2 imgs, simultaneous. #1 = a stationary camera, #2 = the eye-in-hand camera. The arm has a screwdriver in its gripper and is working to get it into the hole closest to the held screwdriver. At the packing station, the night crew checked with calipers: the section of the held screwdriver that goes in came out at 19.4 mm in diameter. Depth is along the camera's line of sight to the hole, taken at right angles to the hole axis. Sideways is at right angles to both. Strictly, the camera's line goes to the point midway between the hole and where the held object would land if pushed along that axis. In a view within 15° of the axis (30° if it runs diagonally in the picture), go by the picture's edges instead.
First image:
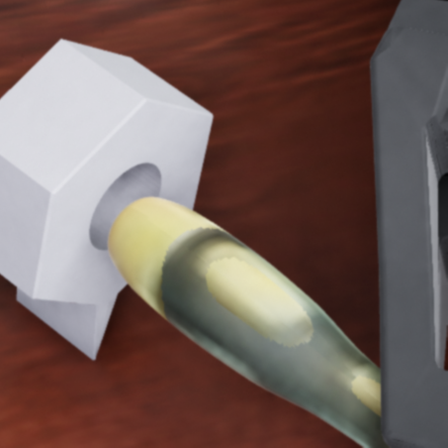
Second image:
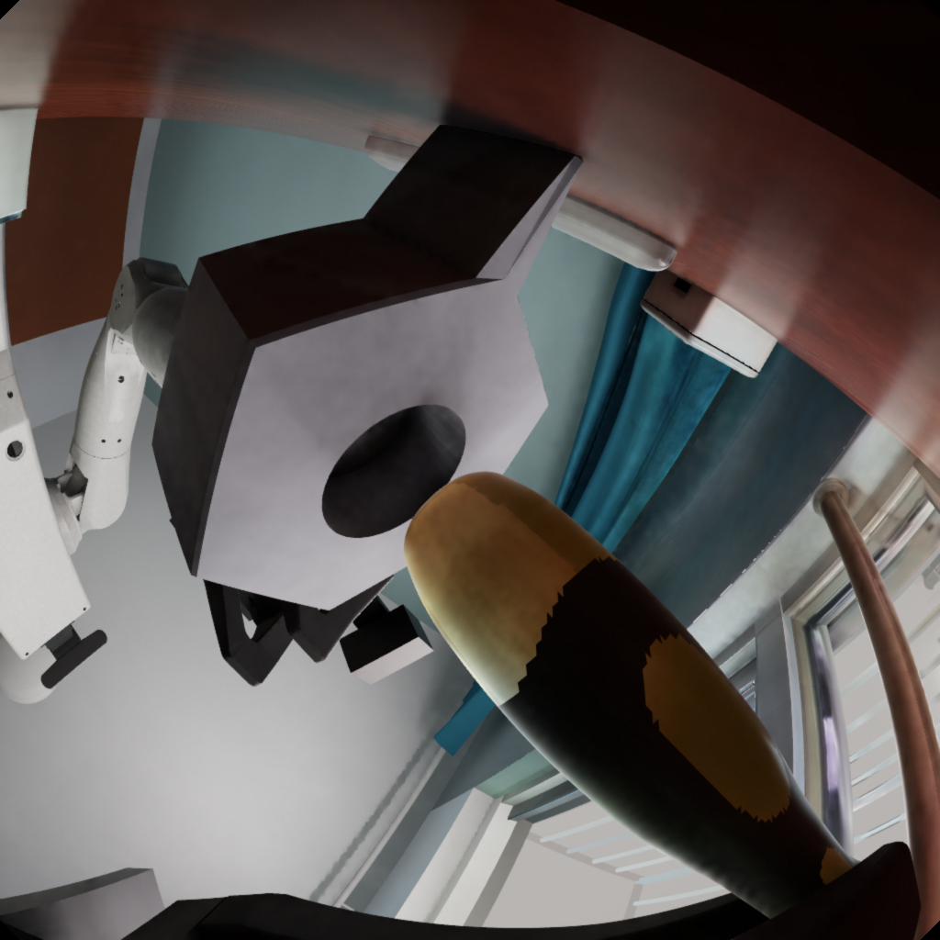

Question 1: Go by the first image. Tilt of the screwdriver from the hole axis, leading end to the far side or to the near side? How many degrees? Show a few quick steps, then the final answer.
Leading end at (127, 223)
50 mm back along its center line: (305, 359)
If it were straight, that would be at (317, 363)
The difference has a component of 10.9 px to the near side
At about 2.18 px/mm, that's 10.9 / 2.18 = 5.0 mm
Its rear end leans asin(5.0 / 50) = 6° that way, so its leading end points to the far side
So: 6 degrees to the far side
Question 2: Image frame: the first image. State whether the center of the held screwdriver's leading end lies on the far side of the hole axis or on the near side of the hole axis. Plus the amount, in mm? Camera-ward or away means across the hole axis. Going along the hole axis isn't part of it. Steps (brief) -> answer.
The first image: leading end at (127, 223), hole at (125, 206)
The second image: leading end at (441, 503), hole at (398, 476)
Let g be the gap along the axis, d the offset away from the first image's camera, and s the offset downward in the first image
s ≈ 2.4 mm
In the first image it looks 2.2 mm out along the axis: 0.87 g + 0.49 d = 2.2
In the second image it looks 5.7 mm out along the axis: 0.83 g - 0.55 d + 0.09 s = 5.7
Solving: g = 4.4 mm, d = -3.3 mm
So: 3.3 mm to the near side
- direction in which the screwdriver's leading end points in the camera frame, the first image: [-0.64, -0.49, 0.60]
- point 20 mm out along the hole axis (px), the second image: (510, 603)
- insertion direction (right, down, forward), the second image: [-0.62, -0.62, 0.47]
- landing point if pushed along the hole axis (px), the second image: (420, 479)
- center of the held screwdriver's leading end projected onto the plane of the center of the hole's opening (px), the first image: (112, 211)
